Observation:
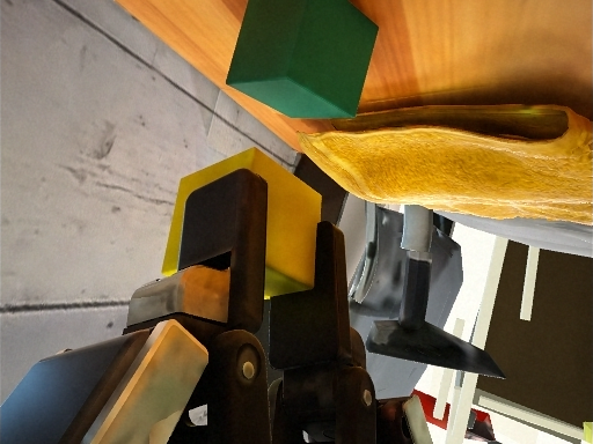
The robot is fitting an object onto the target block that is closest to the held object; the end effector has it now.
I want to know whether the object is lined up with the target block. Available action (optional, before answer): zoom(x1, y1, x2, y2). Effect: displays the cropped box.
zoom(130, 10, 450, 330)
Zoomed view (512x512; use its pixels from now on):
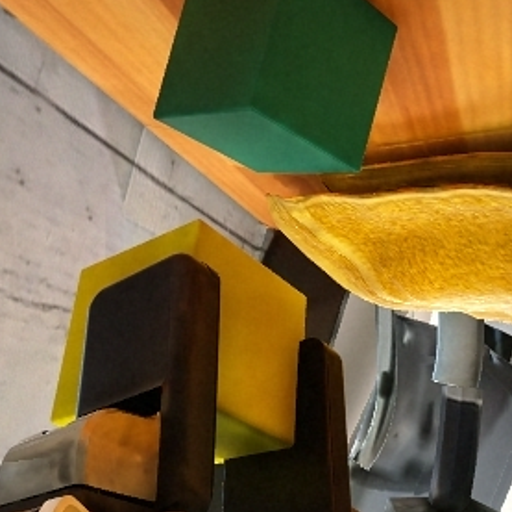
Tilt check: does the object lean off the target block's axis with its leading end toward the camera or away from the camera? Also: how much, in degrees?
Away, 26°
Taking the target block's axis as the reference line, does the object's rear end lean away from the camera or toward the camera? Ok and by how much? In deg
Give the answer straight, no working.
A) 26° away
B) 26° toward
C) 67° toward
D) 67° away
B
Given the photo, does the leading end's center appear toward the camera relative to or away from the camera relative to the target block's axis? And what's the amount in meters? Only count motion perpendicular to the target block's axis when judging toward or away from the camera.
Toward, 0.0054 m
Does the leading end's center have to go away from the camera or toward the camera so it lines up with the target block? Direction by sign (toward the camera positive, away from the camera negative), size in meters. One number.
-0.0054
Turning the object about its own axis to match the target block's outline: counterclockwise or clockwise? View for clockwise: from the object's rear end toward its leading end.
Counterclockwise
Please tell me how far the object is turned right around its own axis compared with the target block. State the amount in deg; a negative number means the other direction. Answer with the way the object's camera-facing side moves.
3
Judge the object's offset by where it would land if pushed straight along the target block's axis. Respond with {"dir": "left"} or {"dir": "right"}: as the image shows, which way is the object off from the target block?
{"dir": "left"}
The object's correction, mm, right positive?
4.2 mm
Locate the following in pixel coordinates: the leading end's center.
(194, 282)
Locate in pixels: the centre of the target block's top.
(255, 146)
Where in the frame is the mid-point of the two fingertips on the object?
(232, 319)
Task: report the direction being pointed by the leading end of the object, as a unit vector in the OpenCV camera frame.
[0.07, -0.89, 0.45]
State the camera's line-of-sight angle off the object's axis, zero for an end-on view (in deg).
60°
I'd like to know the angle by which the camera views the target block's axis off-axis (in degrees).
75°
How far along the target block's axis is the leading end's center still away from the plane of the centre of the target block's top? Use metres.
0.0283 m
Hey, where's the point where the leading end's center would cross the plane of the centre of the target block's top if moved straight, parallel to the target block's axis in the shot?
(235, 131)
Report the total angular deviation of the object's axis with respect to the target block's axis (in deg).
26°
